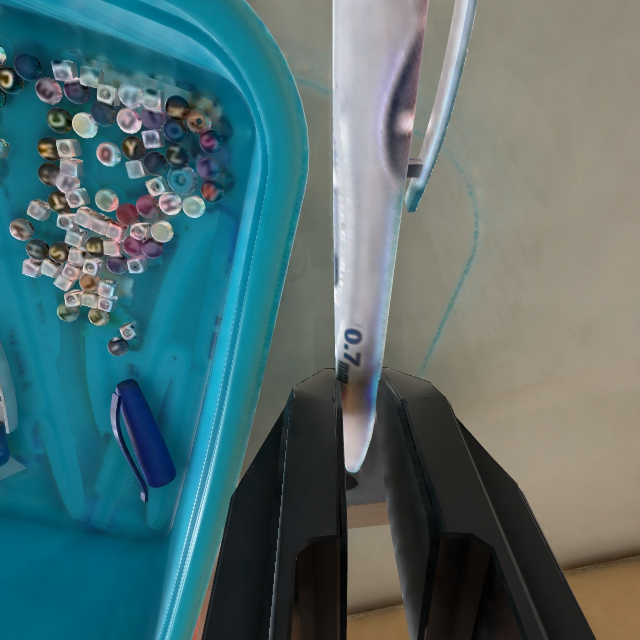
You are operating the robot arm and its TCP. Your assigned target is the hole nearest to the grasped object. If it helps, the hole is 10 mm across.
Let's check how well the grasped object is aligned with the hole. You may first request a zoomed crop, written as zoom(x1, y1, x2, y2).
zoom(290, 370, 430, 510)
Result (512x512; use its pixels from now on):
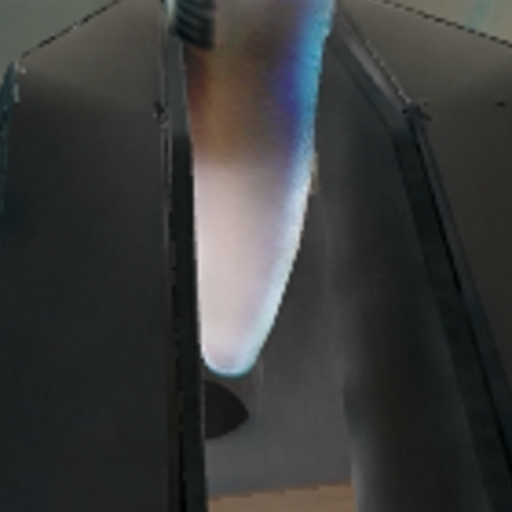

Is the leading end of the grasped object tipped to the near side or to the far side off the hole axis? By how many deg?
Near side, 13°

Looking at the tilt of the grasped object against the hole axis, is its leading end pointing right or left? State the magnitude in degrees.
0°

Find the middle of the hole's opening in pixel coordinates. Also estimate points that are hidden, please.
[197, 372]

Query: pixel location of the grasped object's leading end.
[229, 358]

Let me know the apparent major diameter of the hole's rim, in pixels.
136 px

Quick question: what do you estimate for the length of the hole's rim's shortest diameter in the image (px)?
131 px

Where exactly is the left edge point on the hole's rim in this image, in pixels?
[130, 367]

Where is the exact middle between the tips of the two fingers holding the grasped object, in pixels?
[240, 23]

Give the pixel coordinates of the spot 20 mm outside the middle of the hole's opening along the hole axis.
[198, 283]

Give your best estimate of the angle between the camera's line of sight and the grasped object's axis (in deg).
30°

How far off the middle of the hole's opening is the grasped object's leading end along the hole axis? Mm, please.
3.9 mm

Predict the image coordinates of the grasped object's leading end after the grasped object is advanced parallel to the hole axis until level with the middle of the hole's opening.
[228, 373]

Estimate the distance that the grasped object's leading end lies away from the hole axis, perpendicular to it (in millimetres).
2.3 mm
